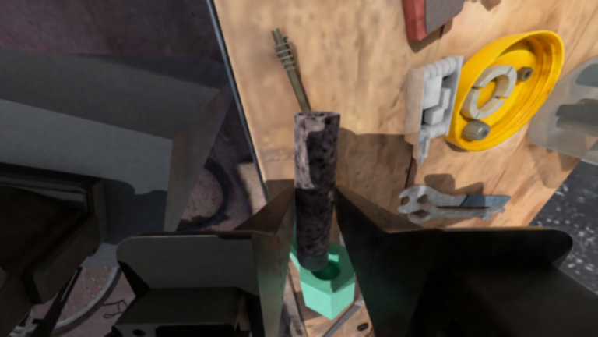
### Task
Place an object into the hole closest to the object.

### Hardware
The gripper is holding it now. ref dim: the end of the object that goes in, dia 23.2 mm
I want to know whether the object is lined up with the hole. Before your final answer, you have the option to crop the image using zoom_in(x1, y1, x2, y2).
zoom_in(220, 157, 400, 337)
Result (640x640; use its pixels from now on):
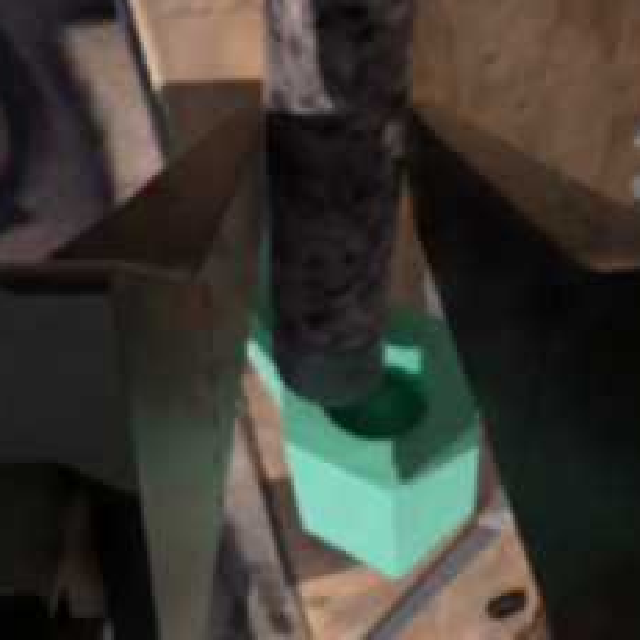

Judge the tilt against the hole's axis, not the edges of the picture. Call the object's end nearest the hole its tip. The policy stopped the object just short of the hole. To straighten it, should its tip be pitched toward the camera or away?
Its tip should be pitched away from the camera.

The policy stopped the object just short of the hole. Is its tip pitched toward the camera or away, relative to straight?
Its tip is pitched toward the camera.

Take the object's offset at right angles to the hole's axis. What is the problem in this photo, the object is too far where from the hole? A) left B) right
A

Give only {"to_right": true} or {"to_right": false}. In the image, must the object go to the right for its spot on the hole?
{"to_right": true}

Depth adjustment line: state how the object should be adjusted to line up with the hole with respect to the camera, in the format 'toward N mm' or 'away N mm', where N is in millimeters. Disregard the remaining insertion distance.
toward 3.3 mm

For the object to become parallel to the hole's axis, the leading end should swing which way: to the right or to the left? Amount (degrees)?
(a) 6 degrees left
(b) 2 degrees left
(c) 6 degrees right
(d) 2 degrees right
c

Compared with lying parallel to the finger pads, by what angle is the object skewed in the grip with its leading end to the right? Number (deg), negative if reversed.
0
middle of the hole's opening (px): [372, 377]
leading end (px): [328, 358]
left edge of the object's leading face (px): [271, 359]
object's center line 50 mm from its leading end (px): [333, 149]
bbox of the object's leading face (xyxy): [272, 314, 384, 410]
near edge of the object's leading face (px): [333, 411]
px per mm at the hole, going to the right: 5.0
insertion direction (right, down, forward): [0.12, 0.84, 0.53]
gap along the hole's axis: 2.3 mm
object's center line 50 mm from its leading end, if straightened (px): [302, 179]
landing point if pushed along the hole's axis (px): [329, 365]
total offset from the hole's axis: 8.9 mm
